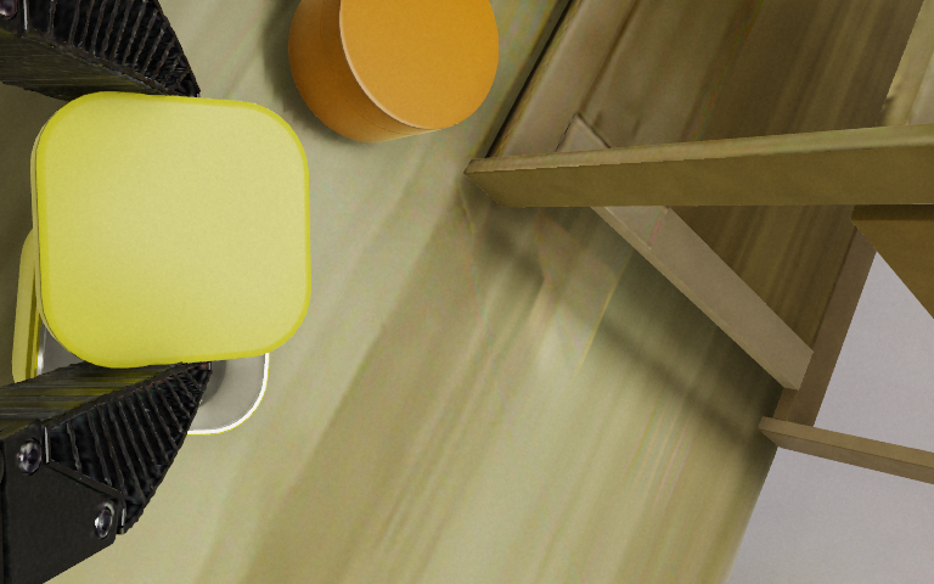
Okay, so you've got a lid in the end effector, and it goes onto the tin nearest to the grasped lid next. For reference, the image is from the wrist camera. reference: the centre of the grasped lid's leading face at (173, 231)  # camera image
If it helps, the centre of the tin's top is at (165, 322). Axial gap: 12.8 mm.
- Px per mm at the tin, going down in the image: 4.3
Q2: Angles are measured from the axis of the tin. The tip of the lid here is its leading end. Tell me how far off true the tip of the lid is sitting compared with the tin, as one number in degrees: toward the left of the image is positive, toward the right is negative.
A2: -3°
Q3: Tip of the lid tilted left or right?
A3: Right
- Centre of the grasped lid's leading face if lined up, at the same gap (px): (181, 325)
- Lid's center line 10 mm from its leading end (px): (184, 230)
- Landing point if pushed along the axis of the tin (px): (157, 233)
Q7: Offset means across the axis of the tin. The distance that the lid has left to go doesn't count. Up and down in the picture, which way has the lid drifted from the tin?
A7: Up
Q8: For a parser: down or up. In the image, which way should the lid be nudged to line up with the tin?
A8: down
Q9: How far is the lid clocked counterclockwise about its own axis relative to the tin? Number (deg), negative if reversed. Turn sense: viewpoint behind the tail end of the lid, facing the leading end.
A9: 6
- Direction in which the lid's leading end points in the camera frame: [-0.53, -0.05, 0.85]
